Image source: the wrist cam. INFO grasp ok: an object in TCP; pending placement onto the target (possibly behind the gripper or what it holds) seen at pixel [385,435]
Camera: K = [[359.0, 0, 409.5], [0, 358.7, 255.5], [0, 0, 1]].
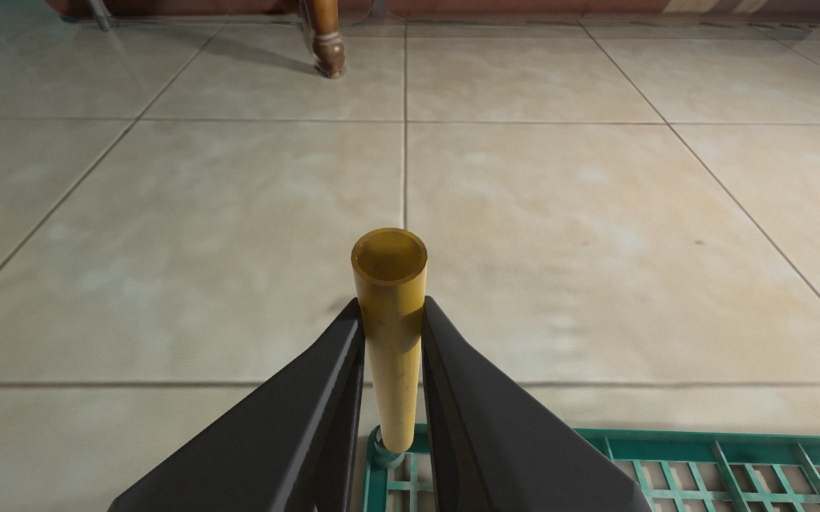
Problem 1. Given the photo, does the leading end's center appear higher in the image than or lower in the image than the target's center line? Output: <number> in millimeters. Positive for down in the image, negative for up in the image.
1.2
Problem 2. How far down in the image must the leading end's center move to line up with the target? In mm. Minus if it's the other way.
-1.2
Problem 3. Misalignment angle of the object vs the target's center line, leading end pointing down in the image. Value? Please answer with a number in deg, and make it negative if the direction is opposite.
0
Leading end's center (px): x=397, y=436
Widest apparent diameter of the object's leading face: 34 px
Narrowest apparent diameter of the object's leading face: 31 px
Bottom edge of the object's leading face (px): x=397, y=453
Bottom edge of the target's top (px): x=385, y=448
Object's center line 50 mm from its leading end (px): x=396, y=411
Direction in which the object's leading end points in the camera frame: [-0.01, 0.64, 0.76]
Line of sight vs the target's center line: 14°
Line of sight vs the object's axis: 14°
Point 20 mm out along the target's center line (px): x=384, y=426
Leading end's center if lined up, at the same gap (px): x=385, y=434
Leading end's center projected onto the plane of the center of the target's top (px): x=398, y=437
